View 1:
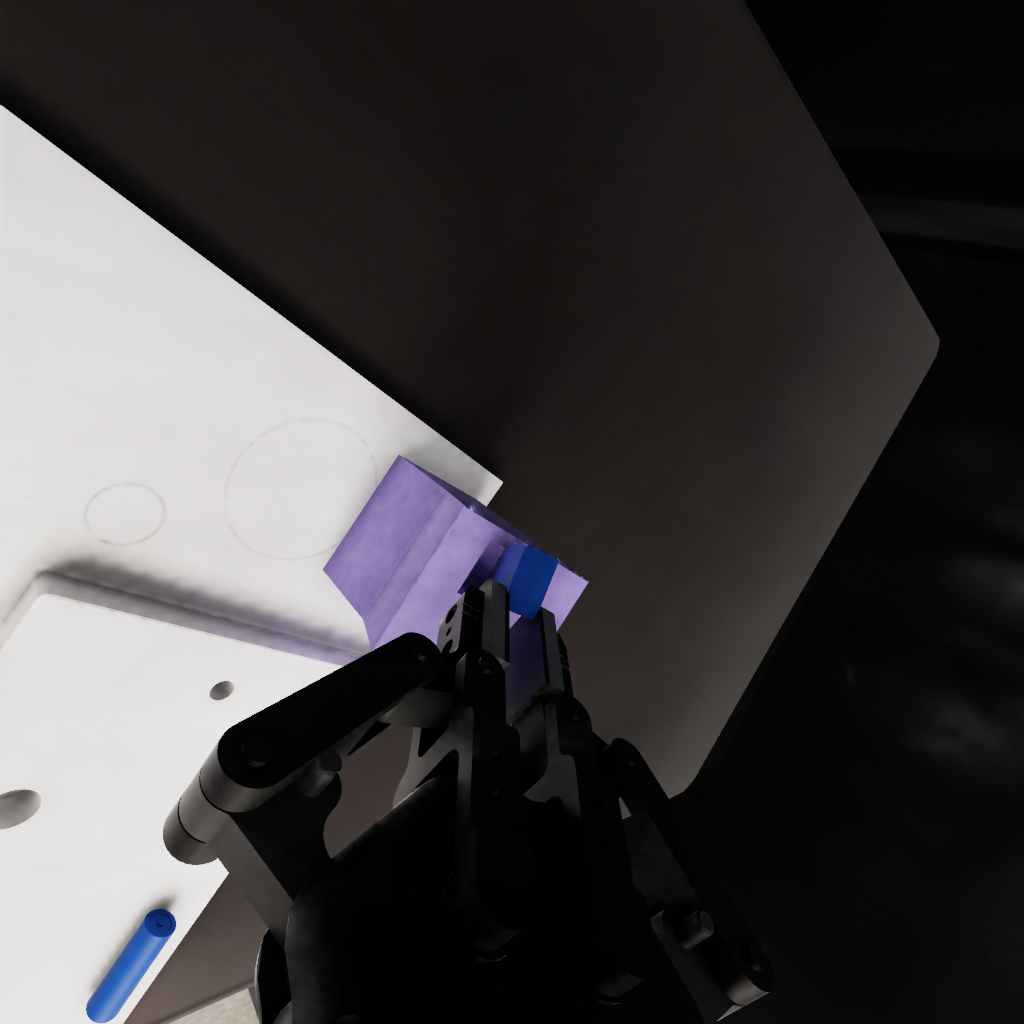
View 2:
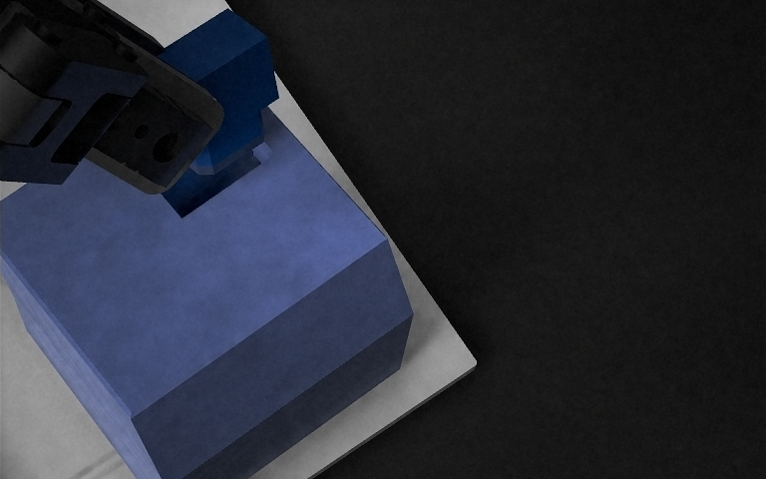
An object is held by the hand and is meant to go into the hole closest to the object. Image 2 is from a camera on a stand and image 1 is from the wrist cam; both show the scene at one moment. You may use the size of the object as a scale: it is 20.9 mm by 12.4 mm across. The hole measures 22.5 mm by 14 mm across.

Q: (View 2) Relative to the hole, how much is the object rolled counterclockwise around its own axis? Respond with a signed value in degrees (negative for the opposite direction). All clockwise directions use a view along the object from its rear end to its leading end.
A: +6.7
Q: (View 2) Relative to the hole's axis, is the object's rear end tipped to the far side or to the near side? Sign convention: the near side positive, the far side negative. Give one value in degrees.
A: -10.0
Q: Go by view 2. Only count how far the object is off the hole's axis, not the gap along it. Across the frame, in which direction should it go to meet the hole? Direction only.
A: left
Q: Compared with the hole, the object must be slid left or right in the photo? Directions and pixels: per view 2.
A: Left
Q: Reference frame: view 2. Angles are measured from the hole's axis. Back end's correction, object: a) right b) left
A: b
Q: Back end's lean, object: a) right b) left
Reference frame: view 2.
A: a
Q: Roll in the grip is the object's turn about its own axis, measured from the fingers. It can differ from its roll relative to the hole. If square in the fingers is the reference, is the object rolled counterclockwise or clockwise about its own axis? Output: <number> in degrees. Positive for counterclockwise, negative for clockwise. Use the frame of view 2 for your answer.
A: +6.6
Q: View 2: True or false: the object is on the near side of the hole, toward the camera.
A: True
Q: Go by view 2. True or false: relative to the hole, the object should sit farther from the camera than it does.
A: True
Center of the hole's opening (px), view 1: [489, 574]
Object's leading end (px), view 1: [505, 574]
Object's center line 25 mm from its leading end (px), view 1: [529, 583]
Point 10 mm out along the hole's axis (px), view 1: [498, 584]
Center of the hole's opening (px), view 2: [209, 164]
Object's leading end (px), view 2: [226, 148]
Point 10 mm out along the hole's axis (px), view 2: [197, 135]
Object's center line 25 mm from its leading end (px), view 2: [205, 52]
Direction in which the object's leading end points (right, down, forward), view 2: [0.12, 0.70, 0.70]
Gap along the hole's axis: 5 mm
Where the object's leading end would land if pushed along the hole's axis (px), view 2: [232, 162]
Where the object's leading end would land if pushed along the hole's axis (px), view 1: [500, 569]
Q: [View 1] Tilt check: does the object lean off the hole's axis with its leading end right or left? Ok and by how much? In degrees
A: Right, 0.7°
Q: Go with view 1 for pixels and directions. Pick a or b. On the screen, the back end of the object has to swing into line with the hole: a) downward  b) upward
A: a
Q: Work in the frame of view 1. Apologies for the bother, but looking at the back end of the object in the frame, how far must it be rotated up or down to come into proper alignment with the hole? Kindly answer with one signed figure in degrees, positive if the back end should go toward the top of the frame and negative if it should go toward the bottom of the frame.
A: -12.4°
